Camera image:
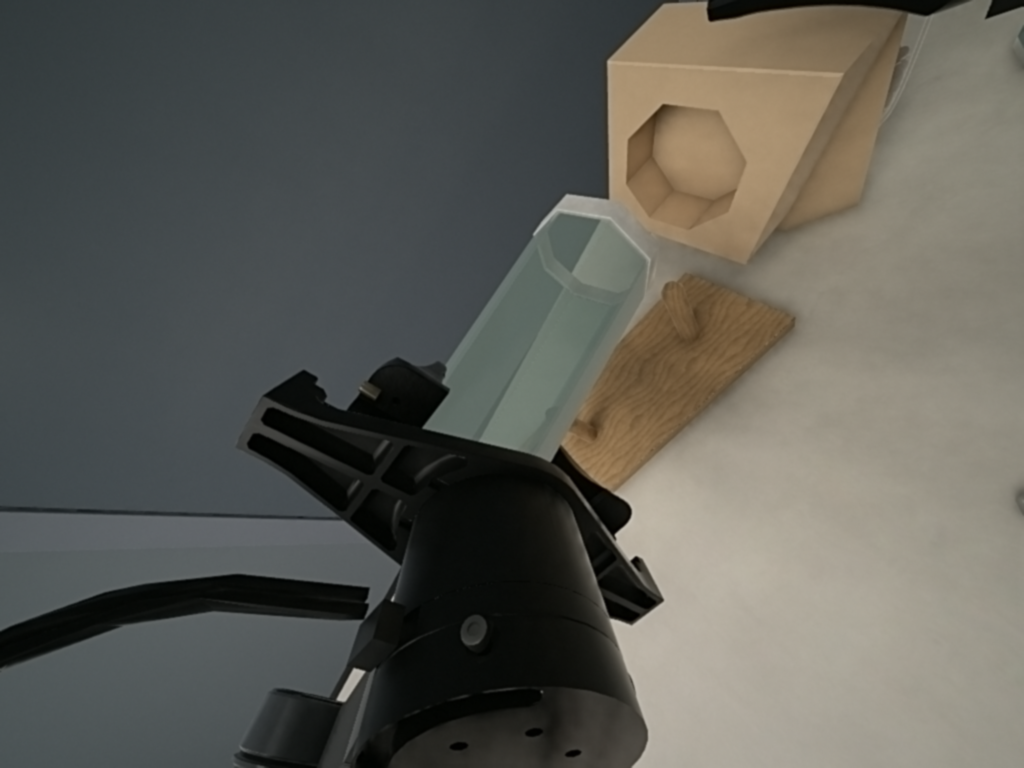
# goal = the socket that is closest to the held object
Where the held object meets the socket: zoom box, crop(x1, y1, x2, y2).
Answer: crop(300, 0, 830, 530)
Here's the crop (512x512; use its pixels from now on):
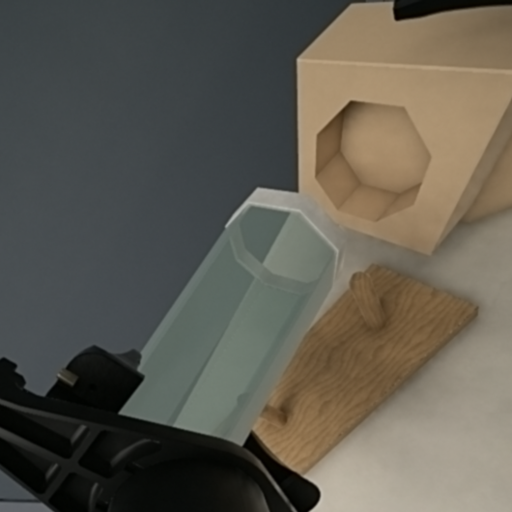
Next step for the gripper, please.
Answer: Swing the held object's rear end 9 degrees left and 5 degrees farther from the camera, pivoting on its leading end. Move the held object 5.7 mm right and 1.0 mm closer to the camera. Then guide it straight in.
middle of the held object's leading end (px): (286, 242)
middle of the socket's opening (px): (364, 169)
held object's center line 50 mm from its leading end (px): (251, 300)
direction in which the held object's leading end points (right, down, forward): [0.52, -0.83, 0.18]
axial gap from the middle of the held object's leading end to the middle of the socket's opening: 80.6 mm
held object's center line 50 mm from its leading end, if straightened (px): (240, 294)
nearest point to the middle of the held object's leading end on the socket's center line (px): (293, 248)
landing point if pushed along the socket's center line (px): (357, 164)
